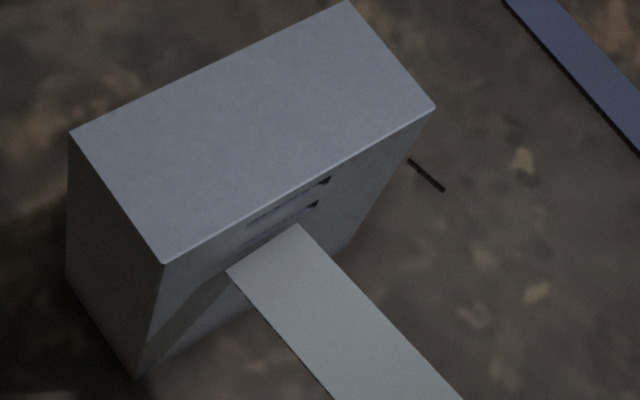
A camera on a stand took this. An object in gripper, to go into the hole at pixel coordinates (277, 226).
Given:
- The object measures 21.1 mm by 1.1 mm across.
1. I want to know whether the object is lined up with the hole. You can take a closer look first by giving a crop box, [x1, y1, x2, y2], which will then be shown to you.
[130, 110, 420, 400]
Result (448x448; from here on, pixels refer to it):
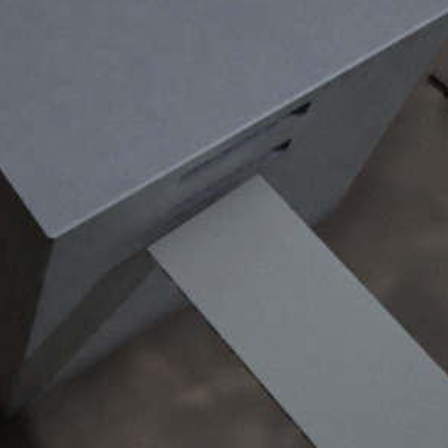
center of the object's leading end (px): [202, 212]
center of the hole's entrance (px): [228, 179]
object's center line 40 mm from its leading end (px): [374, 401]
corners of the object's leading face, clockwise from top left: [146, 248], [256, 173], [257, 177], [147, 252]
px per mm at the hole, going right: 6.6
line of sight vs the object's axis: 62 degrees
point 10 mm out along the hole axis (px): [266, 231]
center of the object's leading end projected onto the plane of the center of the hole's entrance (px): [194, 200]
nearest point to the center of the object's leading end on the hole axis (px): [236, 191]

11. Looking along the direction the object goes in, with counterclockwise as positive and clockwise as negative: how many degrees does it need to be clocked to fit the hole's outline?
-8°

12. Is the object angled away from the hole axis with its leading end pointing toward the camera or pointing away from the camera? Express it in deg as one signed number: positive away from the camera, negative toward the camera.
15

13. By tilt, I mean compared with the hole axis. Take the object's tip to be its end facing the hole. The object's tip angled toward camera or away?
away

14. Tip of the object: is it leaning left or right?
Left.

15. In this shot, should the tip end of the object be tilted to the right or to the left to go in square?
It should be tilted to the right.
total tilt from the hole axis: 16 degrees
